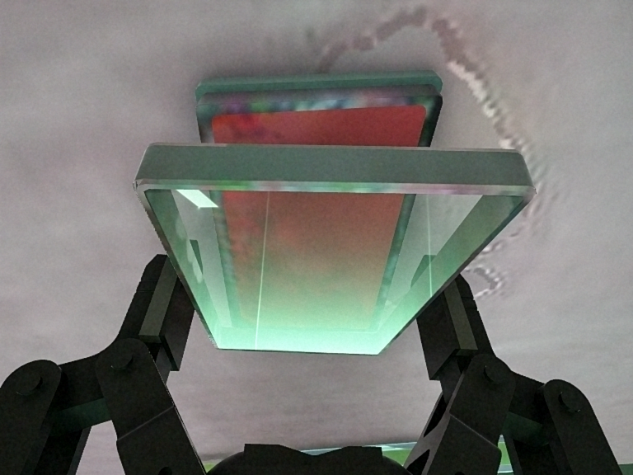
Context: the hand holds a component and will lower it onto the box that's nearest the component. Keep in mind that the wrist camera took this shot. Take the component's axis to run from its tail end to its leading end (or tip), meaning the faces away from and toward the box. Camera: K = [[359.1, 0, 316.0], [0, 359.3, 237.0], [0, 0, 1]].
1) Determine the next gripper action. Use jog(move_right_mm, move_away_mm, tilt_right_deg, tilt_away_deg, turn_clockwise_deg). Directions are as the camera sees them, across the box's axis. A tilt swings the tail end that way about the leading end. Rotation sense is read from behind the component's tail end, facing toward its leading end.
jog(0.1, 6.5, 2, -16, -3)

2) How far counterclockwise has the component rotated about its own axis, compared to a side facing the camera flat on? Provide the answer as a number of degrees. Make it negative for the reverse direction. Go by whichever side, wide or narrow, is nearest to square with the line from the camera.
-3.8

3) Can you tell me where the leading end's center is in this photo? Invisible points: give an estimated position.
(309, 275)

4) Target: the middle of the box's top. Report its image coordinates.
(309, 246)

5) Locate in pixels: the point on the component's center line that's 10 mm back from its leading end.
(309, 303)

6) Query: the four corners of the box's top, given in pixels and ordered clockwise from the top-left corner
(184, 86), (446, 97), (378, 333), (232, 331)

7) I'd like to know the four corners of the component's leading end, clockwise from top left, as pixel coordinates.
(125, 118), (528, 151), (378, 335), (218, 328)

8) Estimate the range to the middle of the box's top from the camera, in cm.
14.6 cm

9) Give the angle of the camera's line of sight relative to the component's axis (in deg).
64.2°

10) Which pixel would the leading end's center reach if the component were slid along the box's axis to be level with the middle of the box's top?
(309, 234)

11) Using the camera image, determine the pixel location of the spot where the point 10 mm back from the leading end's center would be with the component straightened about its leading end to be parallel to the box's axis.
(309, 298)
